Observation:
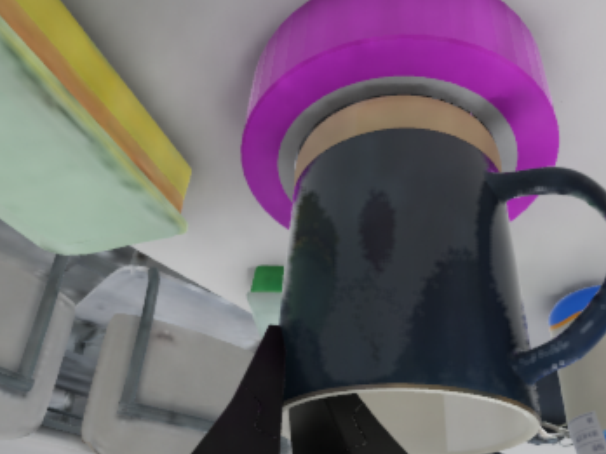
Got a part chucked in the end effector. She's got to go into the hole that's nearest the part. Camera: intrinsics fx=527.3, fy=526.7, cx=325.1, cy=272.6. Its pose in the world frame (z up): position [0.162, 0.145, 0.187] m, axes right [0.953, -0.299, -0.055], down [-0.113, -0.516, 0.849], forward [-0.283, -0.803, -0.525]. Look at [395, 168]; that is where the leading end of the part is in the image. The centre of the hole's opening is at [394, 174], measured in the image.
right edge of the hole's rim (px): [497, 170]
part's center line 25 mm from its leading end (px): [396, 219]
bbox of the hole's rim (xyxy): [294, 93, 498, 233]
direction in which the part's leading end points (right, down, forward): [0.05, -0.86, 0.51]
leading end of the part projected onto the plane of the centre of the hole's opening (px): [395, 159]
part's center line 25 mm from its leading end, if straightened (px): [396, 218]
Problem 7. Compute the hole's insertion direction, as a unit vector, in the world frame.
[0.00, 0.00, -1.00]
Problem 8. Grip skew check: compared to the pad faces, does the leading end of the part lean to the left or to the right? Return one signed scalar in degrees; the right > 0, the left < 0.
0
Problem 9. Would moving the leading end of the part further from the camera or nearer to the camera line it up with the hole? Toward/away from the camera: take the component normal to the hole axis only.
further
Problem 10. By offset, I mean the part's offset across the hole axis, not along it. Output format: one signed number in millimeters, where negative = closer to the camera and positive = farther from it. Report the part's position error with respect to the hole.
-9.0
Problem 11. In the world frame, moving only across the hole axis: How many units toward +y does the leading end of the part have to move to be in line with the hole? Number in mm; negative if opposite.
-8.8
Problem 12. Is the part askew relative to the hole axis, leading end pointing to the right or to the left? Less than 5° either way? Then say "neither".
neither
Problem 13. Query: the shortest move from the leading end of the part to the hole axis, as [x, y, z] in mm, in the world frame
[-2.1, -8.8, 0.0]
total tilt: 1°
